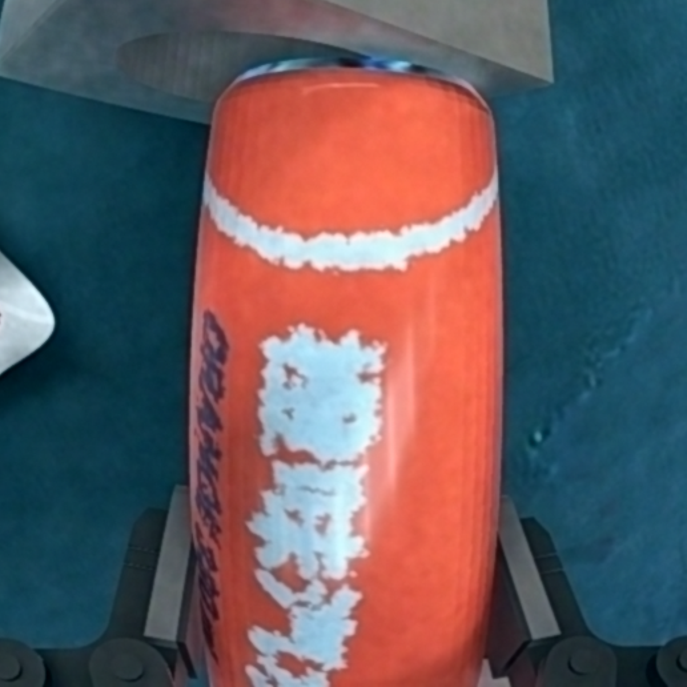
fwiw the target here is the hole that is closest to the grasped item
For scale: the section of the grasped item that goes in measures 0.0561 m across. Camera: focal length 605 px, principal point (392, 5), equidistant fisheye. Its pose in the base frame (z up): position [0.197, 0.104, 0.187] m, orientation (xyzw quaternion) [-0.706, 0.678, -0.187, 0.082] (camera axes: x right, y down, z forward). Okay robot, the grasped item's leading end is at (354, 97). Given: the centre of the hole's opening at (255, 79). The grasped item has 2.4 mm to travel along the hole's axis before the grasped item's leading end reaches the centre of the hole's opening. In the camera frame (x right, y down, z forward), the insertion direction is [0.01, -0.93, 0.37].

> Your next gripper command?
Tilt the grasped item's tail end 2° away from the viewer, pivoting on its leading end. Move the grasped item 19.9 mm to the left. Then slide it straight in.
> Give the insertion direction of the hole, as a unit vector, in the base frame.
[1.00, 0.00, 0.00]
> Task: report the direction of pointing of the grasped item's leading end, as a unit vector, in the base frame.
[1.00, -0.01, -0.04]
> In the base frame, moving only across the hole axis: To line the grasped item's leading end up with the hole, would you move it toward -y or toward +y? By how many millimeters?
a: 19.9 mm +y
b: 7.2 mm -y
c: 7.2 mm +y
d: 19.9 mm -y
a
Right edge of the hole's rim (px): (397, 87)
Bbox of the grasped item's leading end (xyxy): [229, 55, 480, 125]
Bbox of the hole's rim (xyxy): [113, 30, 399, 109]
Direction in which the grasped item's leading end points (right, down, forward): [0.02, -0.91, 0.41]
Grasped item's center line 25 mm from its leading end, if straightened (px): (351, 223)
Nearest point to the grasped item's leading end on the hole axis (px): (254, 90)
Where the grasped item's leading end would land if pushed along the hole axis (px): (354, 85)
